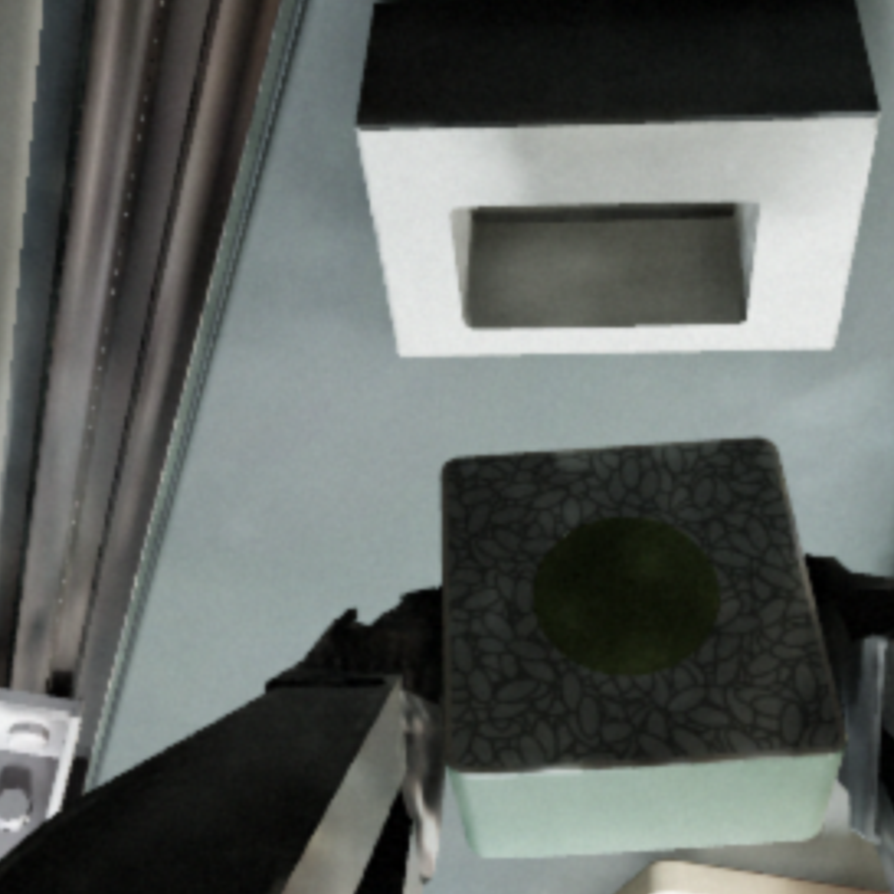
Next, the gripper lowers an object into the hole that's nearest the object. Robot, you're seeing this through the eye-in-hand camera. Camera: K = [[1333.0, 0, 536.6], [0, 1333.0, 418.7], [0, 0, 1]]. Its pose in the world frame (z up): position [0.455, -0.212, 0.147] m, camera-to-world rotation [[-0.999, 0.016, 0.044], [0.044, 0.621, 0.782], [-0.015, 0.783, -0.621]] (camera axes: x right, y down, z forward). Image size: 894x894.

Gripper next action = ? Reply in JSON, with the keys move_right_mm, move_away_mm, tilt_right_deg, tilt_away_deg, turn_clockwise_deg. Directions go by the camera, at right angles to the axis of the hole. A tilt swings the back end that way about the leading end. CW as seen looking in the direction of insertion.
{"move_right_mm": 0.1, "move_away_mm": -2.5, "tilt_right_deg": -3, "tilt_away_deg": 0, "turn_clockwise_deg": 1}
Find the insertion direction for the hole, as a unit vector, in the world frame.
[0.00, 0.00, -1.00]
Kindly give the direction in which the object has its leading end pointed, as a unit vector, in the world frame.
[0.06, -0.01, -1.00]
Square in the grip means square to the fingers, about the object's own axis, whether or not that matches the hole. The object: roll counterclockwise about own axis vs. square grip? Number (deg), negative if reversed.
1.2
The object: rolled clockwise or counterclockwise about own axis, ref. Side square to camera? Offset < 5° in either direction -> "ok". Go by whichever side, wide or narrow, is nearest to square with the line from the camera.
ok
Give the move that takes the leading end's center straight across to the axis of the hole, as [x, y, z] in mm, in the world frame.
[0.0, -2.5, 0.0]
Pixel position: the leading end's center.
(608,496)
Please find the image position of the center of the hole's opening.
(604,268)
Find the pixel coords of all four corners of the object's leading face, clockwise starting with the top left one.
(440,454), (775,431), (761,534), (459,554)
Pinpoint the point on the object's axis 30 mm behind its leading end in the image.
(631,741)
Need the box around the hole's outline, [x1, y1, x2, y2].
[448, 199, 761, 330]
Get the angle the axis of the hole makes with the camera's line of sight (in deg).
45.2°
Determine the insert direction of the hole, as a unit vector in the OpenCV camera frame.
[0.01, -0.78, 0.62]
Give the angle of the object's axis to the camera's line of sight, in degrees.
55.4°
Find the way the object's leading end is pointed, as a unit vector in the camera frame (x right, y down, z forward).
[-0.04, -0.79, 0.62]
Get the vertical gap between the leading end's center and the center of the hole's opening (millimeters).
34.1 mm
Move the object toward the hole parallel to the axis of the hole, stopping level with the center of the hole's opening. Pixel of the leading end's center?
(603,282)
